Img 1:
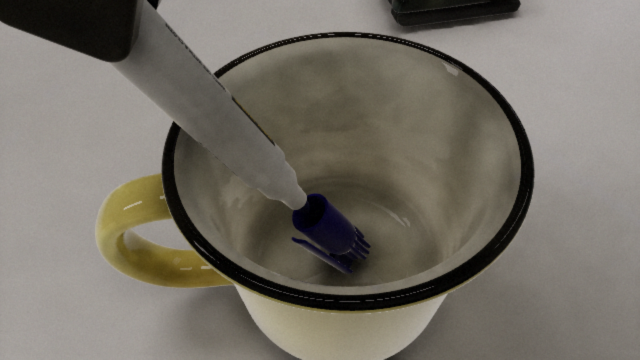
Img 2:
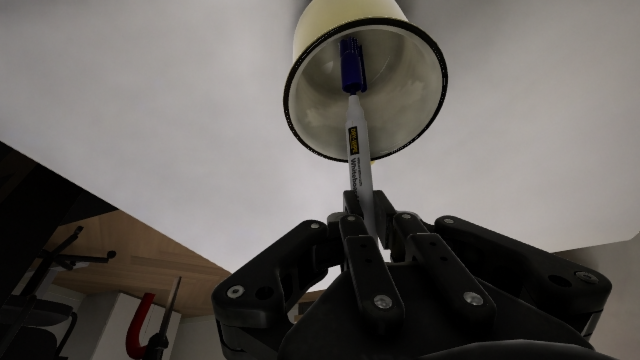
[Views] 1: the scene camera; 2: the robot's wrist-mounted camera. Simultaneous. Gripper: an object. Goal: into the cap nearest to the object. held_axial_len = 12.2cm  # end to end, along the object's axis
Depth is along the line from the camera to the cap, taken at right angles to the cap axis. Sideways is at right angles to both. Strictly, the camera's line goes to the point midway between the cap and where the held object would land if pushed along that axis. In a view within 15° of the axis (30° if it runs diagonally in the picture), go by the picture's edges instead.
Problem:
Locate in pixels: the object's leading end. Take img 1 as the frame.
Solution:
(308, 211)
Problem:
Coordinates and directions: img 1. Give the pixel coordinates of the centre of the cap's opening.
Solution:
(309, 211)
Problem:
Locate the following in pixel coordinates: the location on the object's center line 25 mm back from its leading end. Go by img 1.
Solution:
(270, 173)
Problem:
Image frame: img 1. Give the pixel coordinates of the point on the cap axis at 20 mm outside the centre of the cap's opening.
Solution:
(276, 185)
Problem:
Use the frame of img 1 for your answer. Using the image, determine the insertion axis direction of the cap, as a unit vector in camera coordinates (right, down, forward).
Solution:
[0.51, 0.50, 0.70]
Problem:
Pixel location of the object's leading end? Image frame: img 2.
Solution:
(352, 88)
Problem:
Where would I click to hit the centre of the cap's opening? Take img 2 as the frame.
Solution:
(352, 87)
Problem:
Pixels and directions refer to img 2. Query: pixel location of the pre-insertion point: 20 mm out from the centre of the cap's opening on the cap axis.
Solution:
(354, 112)
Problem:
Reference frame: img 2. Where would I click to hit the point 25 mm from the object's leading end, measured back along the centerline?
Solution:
(355, 119)
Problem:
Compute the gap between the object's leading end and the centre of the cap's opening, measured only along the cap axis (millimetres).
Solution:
0.8
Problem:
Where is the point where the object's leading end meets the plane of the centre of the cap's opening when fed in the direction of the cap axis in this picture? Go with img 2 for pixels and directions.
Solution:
(352, 87)
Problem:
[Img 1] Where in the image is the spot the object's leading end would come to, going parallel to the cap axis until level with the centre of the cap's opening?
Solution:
(309, 212)
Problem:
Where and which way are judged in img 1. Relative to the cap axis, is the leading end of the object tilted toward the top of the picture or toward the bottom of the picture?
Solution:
Down
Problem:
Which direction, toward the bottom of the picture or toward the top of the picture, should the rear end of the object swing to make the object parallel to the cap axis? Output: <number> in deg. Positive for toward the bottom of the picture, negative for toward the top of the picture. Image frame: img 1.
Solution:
4
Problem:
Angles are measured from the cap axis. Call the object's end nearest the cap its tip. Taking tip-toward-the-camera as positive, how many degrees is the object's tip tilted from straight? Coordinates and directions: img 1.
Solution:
-2 degrees
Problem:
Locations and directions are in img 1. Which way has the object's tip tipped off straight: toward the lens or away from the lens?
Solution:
Away from the lens, by 2°.
